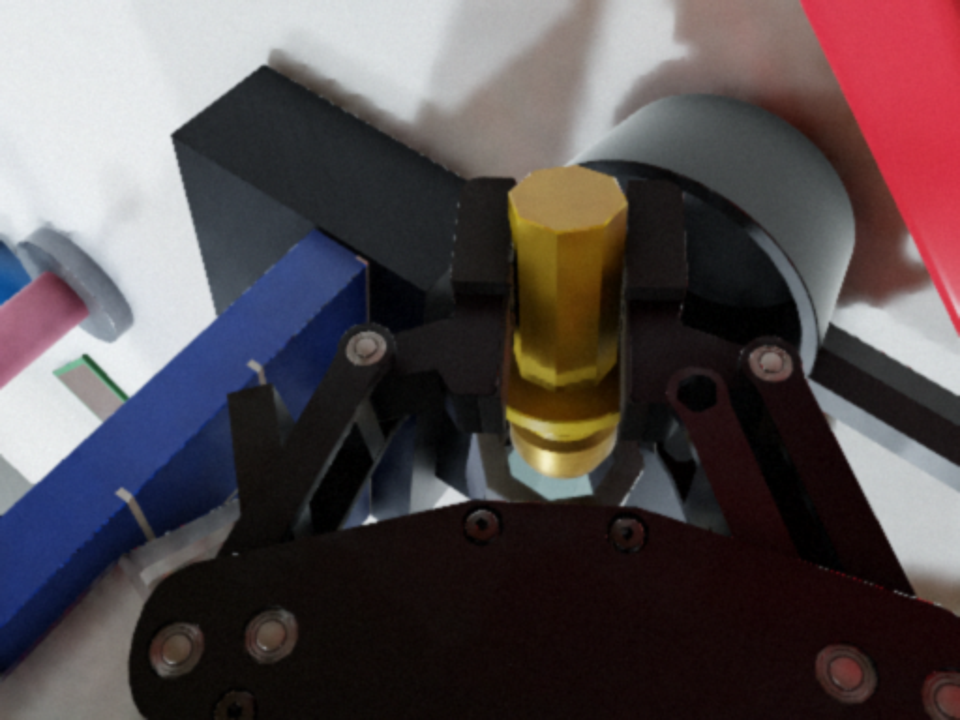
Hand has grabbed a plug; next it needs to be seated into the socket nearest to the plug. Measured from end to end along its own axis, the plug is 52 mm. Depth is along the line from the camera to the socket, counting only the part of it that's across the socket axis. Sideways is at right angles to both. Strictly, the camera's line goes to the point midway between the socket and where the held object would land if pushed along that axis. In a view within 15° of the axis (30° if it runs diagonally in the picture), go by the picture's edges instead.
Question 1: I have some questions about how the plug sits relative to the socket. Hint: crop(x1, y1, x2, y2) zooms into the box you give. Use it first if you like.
crop(310, 160, 800, 650)
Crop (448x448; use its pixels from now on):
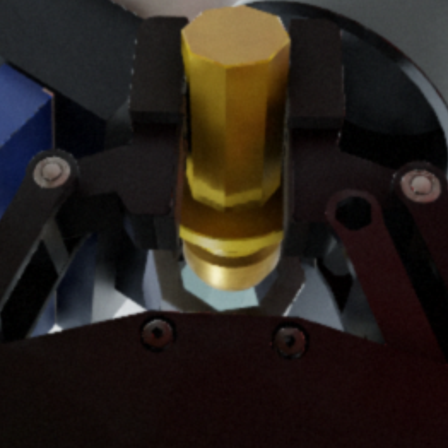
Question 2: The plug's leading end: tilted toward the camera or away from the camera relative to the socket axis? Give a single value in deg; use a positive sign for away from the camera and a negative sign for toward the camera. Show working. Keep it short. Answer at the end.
Leading end at [231, 261]
50 mm back along its center line: [234, 44]
If it were straight, that would be at [291, 99]
The difference has a component of 41.0 px away from the camera
At about 5.21 px/mm, that's 41.0 / 5.21 = 7.9 mm
Its rear end leans asin(7.9 / 50) = 9° that way, so its leading end points toward the camera
Answer: -9
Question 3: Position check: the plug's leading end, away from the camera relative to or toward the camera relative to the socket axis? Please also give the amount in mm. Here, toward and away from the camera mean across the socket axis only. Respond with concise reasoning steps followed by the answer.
Leading end at [231, 261], socket at [228, 260]
Gap along the axis ≈ 3.6 mm
Pushed straight in, it lands at [228, 270]
Its miss has a component of 9.0 px toward the camera
Scale that way ≈ 4.5 px/mm
Offset = 9.0 / 4.5 = 2.0 mm
Answer: Toward, 2.0 mm
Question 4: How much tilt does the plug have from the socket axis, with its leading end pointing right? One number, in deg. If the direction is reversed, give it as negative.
12
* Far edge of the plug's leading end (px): [243, 232]
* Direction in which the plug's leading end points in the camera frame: [0.05, 0.71, 0.70]
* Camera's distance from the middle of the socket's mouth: 16.5 cm
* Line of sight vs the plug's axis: 40°
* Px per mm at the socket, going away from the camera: 4.5
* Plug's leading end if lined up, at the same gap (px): [231, 252]
